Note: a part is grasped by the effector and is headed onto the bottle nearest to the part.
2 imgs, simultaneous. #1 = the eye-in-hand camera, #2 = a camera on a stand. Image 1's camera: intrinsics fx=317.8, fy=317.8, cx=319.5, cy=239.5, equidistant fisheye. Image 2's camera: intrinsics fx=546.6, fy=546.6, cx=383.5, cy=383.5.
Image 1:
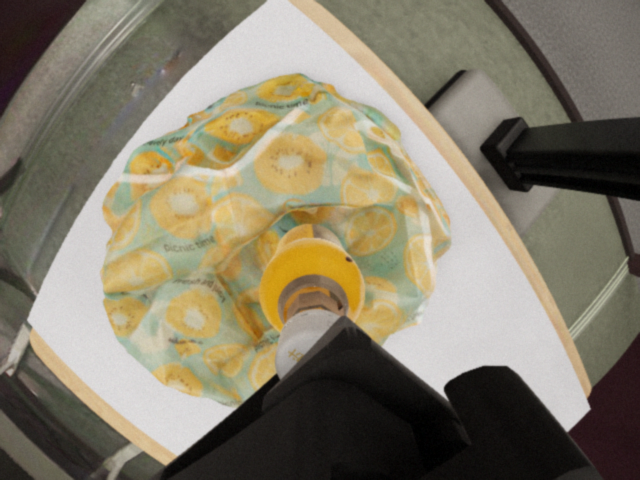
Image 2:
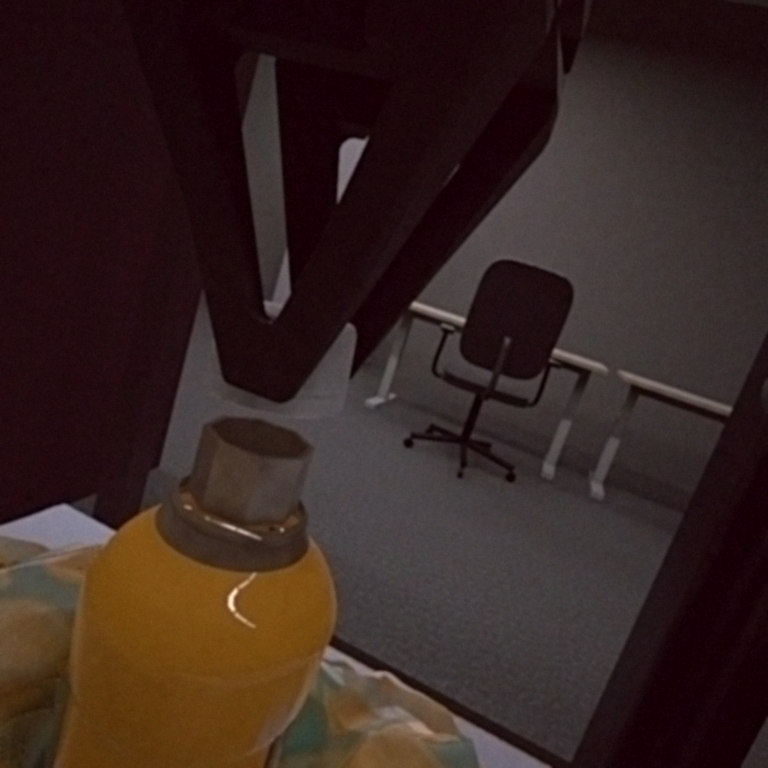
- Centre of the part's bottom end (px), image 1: (316,342)
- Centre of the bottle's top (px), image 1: (314,330)
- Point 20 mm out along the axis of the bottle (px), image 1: (316,354)
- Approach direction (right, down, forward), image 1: [-0.05, -0.22, 0.97]
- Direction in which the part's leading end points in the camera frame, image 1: [0.02, -0.18, 0.98]
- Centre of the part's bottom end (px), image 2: (275,395)
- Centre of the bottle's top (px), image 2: (261,436)
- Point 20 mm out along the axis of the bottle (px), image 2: (284,355)
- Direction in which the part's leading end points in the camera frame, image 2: [-0.23, 0.95, 0.20]
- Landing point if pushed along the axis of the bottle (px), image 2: (263,437)
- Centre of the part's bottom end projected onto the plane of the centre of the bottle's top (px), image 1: (315,330)

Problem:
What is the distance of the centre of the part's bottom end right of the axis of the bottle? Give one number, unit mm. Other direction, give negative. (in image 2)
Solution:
0.6

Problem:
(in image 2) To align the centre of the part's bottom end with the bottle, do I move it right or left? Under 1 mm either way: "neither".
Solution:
neither

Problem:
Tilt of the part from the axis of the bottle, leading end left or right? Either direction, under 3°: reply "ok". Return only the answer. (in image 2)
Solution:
Right

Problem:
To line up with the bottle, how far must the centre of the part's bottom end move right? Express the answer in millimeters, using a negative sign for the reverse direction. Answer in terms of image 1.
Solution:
-0.5

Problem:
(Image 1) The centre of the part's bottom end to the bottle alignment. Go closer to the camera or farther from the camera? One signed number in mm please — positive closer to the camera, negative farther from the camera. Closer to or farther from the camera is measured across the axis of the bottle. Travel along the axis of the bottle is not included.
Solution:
0.3
